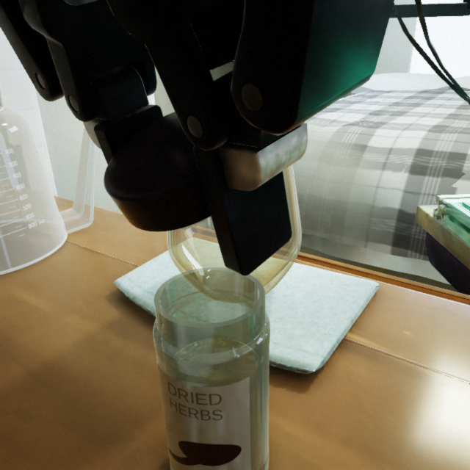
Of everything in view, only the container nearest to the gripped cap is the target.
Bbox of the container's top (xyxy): [153, 267, 264, 327]

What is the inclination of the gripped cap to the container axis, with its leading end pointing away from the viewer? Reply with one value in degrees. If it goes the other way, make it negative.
17

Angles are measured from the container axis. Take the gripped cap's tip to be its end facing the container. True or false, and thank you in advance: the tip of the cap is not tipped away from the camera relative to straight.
False
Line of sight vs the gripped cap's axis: 60°
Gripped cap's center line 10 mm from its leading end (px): (175, 151)
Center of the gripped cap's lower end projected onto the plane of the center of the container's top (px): (199, 299)
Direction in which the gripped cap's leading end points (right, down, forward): [0.36, 0.68, 0.64]
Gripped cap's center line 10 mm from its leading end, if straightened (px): (187, 144)
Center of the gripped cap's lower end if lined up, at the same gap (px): (202, 174)

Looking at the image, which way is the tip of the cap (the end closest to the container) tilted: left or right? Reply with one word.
right

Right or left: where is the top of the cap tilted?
left
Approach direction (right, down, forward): [0.03, 0.91, 0.41]
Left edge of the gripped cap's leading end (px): (124, 204)

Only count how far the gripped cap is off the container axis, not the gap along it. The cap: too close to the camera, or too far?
Too close
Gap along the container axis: 42.6 mm
